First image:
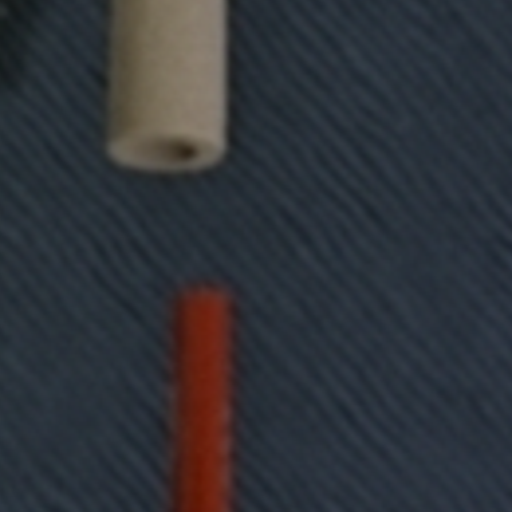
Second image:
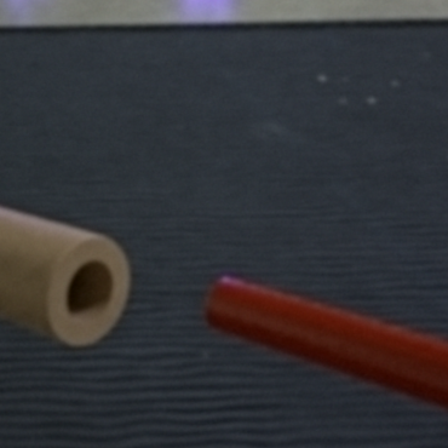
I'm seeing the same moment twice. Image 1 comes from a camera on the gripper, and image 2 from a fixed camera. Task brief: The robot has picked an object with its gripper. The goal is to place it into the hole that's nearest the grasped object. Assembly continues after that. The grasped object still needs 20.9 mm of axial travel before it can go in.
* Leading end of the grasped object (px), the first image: [201, 296]
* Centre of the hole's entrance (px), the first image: [166, 152]
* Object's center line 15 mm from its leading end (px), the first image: [200, 406]
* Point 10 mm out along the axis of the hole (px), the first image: [164, 220]
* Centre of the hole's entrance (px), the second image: [90, 291]
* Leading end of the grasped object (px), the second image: [222, 304]
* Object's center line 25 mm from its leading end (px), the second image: [384, 355]
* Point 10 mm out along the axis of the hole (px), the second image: [139, 307]
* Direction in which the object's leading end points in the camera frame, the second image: [-0.77, -0.16, 0.62]
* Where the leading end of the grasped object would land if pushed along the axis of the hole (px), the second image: [114, 271]
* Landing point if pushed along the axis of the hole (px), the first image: [202, 151]
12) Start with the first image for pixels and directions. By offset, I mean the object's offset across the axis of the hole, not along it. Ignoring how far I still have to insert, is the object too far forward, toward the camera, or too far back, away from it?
It's too far forward.
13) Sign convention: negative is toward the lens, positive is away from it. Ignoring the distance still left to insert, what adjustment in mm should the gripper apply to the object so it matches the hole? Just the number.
0.8
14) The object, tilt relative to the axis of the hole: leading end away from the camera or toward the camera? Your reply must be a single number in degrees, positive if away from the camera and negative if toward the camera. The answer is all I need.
-1
